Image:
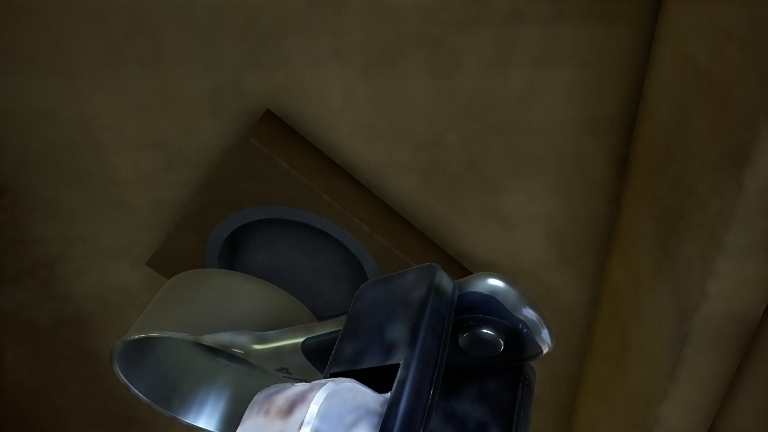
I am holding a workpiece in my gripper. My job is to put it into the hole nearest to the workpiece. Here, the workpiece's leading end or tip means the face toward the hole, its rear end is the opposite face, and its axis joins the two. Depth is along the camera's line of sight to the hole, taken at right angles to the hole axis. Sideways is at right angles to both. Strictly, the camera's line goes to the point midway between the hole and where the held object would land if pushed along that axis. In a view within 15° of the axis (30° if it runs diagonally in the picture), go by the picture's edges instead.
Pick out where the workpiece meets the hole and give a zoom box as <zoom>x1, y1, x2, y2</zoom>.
<zoom>10, 2, 440, 432</zoom>
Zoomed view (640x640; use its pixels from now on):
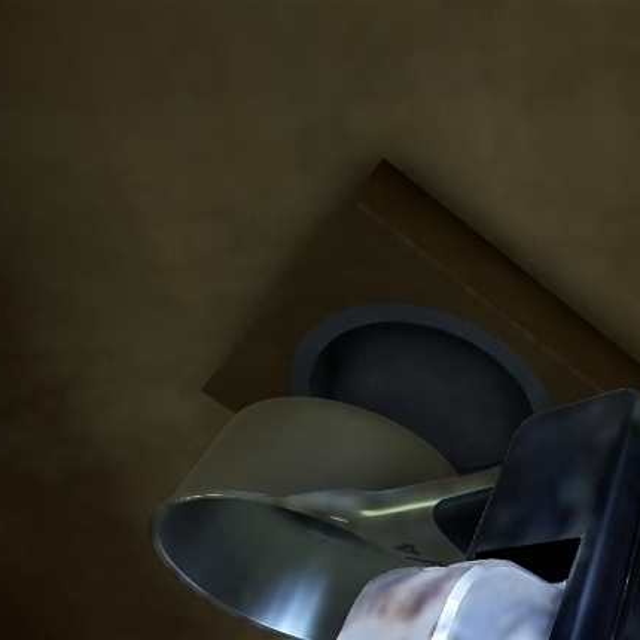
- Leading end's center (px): [350, 475]
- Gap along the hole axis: 27.1 mm
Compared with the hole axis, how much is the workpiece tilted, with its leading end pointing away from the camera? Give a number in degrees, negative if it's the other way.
-8
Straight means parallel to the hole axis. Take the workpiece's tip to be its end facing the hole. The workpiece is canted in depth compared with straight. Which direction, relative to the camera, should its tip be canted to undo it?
Away from the camera
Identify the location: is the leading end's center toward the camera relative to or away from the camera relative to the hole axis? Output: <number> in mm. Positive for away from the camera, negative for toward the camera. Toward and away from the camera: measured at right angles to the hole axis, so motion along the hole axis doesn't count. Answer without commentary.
-3.7
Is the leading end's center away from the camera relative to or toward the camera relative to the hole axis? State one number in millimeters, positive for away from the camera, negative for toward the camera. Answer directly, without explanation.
-3.7
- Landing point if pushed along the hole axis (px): [393, 391]
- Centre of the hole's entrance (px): [421, 415]
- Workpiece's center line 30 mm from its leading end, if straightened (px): [288, 596]
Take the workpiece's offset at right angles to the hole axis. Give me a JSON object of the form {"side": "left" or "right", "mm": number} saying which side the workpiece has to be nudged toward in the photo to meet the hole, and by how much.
{"side": "right", "mm": 8.6}
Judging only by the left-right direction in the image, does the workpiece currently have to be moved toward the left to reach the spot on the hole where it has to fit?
No
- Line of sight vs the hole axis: 48 deg
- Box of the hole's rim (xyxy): [309, 321, 536, 495]
